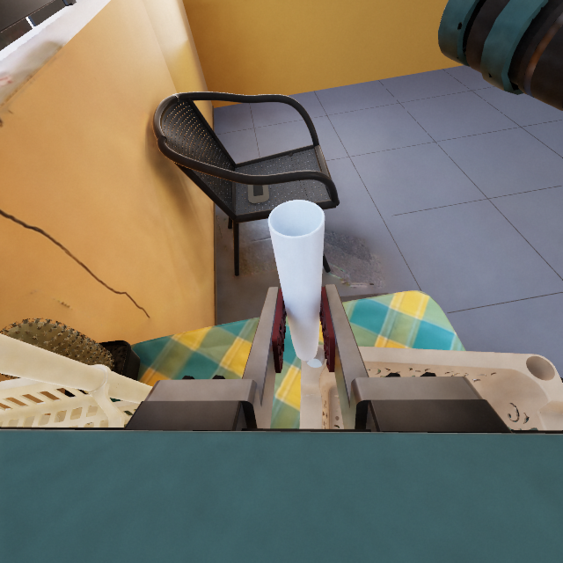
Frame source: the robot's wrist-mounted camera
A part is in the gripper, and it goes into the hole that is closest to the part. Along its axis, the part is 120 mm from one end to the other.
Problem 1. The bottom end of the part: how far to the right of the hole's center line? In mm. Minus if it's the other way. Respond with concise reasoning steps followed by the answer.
Leading end at (306, 350), hole at (315, 356)
Gap along the axis ≈ 16.2 mm
Pushed straight in, it lands at (306, 356)
Its miss has a component of 8.9 px to the left
Scale that way ≈ 1.33 px/mm
Offset = 8.9 / 1.33 = 6.7 mm
So: -6.7
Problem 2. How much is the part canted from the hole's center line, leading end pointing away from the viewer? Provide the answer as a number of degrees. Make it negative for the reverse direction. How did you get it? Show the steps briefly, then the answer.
If it were straight, the part would be seen about 17° from end-on
It's seen about 20° from end-on
Its top leans 20 - 17 = 3° away from the viewer, so its leading end points toward the viewer
So: -3
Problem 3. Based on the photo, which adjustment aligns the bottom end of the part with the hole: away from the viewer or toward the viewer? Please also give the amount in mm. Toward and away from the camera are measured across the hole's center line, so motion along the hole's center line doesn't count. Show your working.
Leading end at (306, 350), hole at (315, 356)
Gap along the axis ≈ 16.2 mm
Pushed straight in, it lands at (306, 356)
Its miss has a component of 1.0 px toward the viewer
Scale that way ≈ 1.32 px/mm
Offset = 1.0 / 1.32 = 0.8 mm
So: 0.8 mm away
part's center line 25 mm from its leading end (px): (305, 336)
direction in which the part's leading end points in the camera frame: [0.11, 0.57, 0.81]
